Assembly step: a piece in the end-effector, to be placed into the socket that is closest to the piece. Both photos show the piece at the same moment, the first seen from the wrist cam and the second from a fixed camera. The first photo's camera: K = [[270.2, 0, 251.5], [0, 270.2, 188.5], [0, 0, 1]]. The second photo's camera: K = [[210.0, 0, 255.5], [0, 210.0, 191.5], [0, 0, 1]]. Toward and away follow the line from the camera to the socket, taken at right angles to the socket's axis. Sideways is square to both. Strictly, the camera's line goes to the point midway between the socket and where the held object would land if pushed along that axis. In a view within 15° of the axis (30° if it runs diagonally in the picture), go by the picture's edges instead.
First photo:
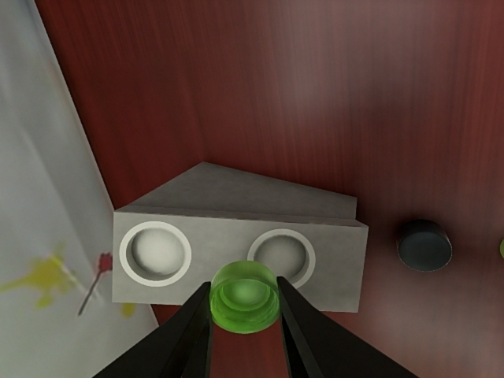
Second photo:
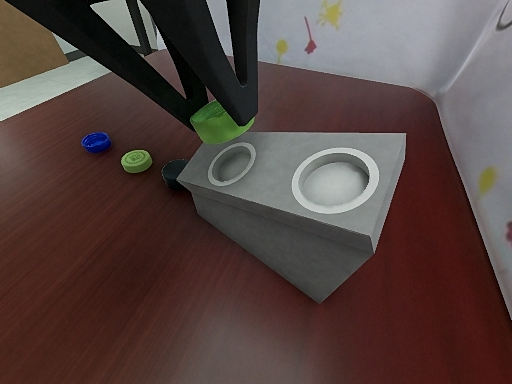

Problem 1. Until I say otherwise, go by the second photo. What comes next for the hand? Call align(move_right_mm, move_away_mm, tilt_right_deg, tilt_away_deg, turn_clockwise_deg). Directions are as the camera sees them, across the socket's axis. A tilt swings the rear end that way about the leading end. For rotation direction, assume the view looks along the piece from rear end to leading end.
align(-11.7, 18.2, -11, -7, 0)
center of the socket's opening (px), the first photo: x=281, y=261
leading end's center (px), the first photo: x=245, y=285
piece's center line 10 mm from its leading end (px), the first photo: x=245, y=301
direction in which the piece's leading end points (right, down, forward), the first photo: [-0.04, -0.33, 0.94]
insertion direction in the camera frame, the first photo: [-0.05, -0.12, 0.99]
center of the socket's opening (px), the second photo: x=230, y=163
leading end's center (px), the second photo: x=228, y=129
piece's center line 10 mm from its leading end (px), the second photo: x=219, y=111
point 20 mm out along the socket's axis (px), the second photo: x=212, y=142
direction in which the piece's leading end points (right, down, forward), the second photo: [0.36, 0.70, 0.61]
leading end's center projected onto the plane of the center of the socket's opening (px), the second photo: x=255, y=164
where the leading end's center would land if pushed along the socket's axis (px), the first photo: x=243, y=261
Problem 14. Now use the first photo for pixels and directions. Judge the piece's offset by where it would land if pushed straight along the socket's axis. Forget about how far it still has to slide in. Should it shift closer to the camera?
No
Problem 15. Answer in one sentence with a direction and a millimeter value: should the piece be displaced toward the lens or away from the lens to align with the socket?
It should be displaced 5 mm away from the lens.
